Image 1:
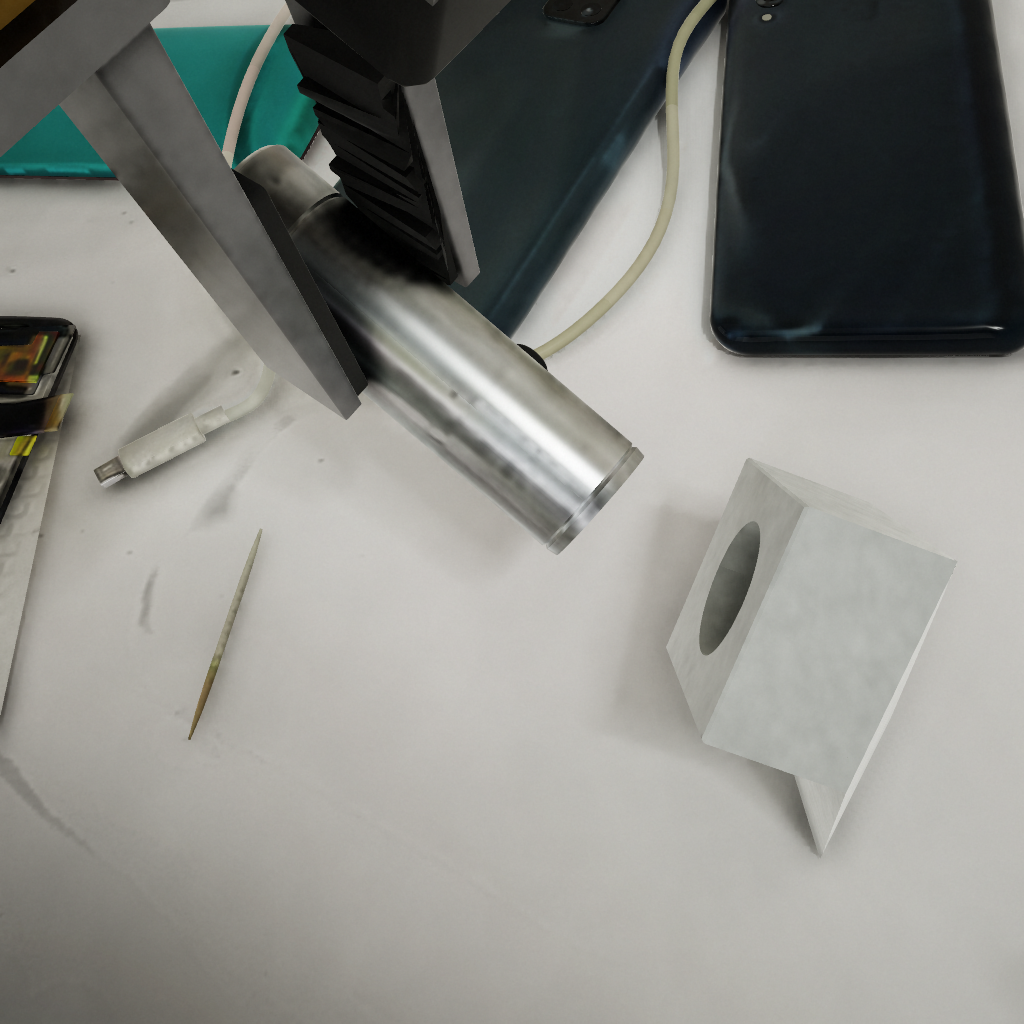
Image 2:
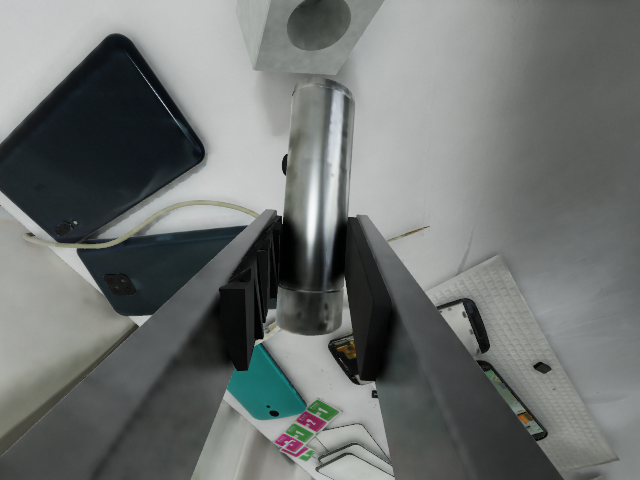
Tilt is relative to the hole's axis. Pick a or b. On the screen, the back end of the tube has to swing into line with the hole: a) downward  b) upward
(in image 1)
a
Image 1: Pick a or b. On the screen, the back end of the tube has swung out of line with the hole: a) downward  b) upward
b
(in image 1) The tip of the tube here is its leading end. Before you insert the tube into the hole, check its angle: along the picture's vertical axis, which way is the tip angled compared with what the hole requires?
Down
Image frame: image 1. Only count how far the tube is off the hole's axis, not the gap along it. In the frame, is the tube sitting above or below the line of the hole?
Above
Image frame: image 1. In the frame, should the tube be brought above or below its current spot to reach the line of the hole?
Below
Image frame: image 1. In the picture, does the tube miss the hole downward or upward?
It misses upward in the picture.
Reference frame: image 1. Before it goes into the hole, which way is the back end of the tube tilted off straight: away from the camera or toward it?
The back end is tilted 5° away from the camera.
